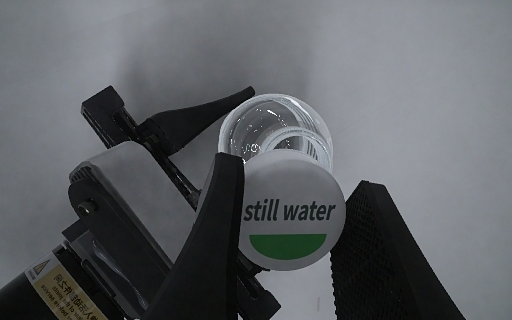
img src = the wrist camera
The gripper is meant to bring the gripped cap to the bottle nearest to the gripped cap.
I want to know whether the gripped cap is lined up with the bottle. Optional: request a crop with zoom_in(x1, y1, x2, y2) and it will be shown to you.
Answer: zoom_in(170, 100, 380, 310)
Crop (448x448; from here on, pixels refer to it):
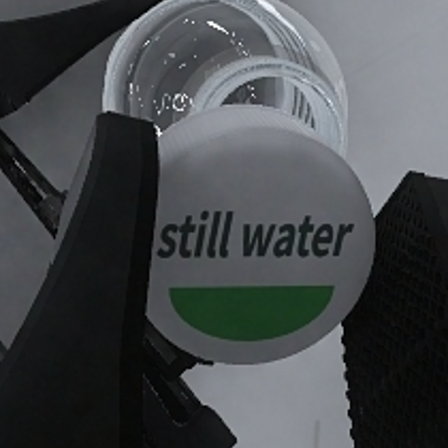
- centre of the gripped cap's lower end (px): [235, 218]
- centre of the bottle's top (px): [273, 140]
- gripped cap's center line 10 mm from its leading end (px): [252, 246]
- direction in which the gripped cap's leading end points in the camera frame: [-0.15, -0.25, 0.96]

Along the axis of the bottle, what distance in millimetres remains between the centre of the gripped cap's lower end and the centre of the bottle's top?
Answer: Hard to tell when looking along the axis: about 21 to 38 mm. A look from the side would settle it.
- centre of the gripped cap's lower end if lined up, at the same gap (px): [316, 169]
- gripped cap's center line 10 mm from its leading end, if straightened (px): [245, 234]
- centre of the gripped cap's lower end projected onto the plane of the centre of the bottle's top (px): [210, 179]

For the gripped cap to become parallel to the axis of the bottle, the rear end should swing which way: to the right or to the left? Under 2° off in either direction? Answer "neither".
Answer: left

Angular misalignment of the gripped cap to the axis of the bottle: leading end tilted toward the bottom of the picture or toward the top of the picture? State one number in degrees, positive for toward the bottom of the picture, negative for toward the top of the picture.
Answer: -9

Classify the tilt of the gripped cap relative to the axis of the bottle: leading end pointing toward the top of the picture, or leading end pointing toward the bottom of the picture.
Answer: up

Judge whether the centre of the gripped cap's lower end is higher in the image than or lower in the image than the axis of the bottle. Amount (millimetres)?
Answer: 6.5 mm lower

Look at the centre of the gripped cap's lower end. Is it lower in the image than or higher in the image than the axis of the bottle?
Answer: lower
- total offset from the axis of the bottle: 12.5 mm
